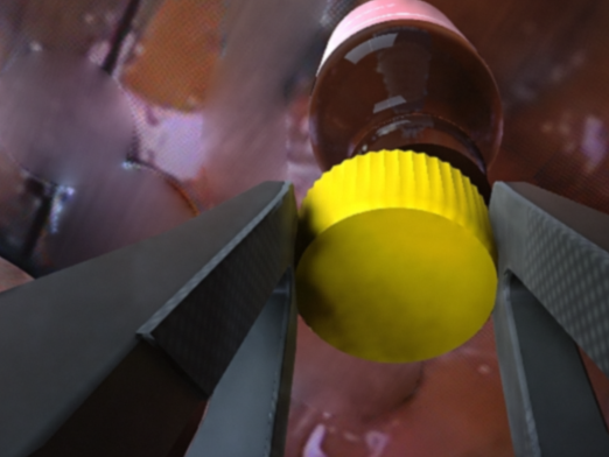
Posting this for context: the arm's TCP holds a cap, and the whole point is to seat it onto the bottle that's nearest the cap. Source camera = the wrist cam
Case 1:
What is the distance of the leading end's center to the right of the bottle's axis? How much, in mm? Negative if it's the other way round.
-5
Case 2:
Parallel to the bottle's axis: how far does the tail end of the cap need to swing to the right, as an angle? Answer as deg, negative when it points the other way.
1
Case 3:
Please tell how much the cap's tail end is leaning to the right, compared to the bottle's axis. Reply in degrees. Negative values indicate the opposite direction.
-1
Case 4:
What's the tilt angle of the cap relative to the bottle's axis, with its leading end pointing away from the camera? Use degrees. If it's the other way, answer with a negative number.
-10
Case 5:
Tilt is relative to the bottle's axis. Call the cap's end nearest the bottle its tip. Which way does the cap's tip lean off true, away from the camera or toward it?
Toward
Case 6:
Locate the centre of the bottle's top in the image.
[420, 212]
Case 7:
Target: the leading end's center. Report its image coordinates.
[391, 234]
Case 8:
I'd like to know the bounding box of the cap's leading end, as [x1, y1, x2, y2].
[295, 149, 489, 306]
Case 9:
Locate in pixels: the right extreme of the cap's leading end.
[490, 223]
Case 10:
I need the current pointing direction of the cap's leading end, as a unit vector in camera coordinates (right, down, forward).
[0.07, -0.52, 0.85]
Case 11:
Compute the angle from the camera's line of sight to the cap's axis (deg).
36°
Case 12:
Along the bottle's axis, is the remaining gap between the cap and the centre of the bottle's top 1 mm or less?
no
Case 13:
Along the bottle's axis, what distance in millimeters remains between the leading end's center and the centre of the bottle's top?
8 mm
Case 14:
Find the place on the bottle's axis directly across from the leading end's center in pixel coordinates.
[424, 234]
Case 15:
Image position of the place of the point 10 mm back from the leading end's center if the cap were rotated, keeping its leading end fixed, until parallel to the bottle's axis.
[393, 264]
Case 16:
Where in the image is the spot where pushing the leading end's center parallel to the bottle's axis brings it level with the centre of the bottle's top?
[389, 212]
